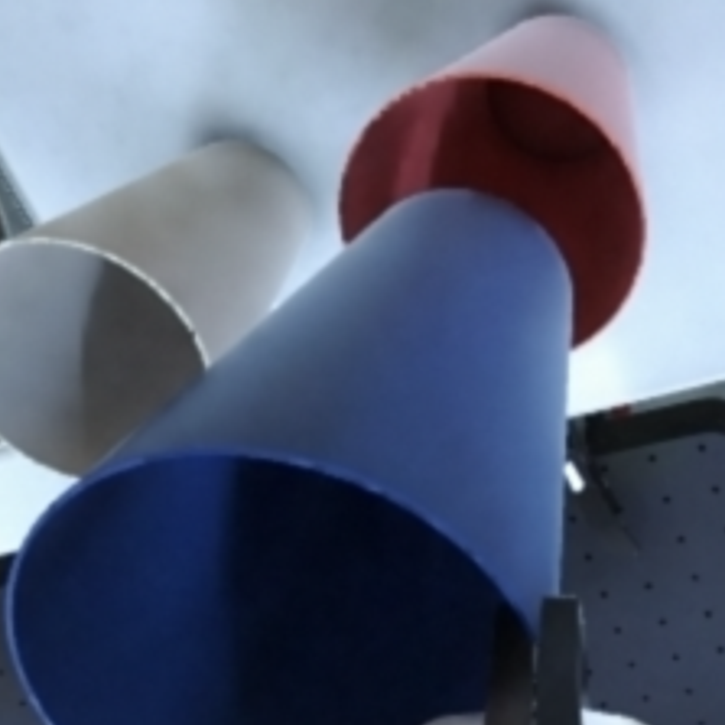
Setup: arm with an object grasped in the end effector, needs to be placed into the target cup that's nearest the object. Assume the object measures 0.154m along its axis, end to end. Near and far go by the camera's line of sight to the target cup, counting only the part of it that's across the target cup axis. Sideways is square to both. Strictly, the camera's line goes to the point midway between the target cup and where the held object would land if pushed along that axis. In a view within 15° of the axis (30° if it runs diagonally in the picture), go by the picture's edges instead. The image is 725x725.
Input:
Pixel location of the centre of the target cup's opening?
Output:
(491, 229)

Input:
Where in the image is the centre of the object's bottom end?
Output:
(465, 290)

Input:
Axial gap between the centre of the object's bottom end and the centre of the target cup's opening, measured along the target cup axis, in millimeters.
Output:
26.1 mm

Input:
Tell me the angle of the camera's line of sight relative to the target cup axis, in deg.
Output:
23.8°

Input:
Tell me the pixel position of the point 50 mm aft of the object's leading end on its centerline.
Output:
(423, 377)

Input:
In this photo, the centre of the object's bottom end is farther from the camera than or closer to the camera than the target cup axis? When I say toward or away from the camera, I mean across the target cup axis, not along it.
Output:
Farther

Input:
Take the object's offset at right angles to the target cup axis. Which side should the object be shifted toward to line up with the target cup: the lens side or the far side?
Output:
the lens side

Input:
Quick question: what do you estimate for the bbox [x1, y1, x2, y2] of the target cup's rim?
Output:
[342, 75, 643, 364]

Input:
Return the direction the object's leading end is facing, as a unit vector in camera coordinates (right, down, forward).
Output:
[0.12, -0.51, 0.85]
